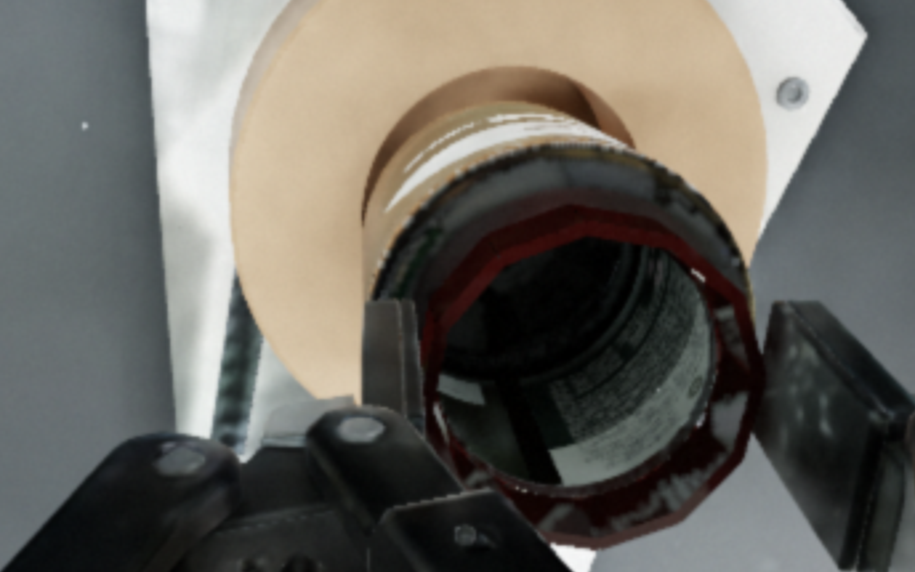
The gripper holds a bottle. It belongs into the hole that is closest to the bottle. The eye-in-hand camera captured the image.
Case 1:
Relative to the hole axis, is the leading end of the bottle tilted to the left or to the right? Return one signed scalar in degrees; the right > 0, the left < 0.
6
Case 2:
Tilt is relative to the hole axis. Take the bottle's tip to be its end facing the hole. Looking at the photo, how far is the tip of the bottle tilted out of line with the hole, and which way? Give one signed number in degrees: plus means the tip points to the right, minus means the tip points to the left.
6°
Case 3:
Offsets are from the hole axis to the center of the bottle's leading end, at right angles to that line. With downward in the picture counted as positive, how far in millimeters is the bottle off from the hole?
+4.6 mm
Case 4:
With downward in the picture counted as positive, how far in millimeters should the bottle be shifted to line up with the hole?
-4.6 mm
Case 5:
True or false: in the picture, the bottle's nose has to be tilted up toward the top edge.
True
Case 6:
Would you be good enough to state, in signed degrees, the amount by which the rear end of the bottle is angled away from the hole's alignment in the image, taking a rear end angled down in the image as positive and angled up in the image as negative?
-6°
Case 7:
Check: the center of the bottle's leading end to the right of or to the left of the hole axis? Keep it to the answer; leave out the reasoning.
left
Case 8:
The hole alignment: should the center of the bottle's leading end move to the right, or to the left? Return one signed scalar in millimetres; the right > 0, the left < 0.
2.5
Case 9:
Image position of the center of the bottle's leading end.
(498, 240)
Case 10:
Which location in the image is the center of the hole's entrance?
(504, 213)
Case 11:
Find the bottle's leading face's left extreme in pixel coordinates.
(368, 242)
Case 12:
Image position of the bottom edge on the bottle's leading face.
(494, 365)
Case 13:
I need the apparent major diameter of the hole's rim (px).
292 px
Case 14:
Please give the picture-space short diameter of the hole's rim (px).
269 px
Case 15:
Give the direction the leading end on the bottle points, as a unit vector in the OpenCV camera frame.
[-0.02, -0.32, 0.95]
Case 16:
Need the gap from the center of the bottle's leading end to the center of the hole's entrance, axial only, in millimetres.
6.2 mm
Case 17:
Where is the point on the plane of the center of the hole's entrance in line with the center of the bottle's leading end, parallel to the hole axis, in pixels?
(493, 233)
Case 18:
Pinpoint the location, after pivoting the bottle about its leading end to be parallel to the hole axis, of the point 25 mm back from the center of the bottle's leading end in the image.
(524, 275)
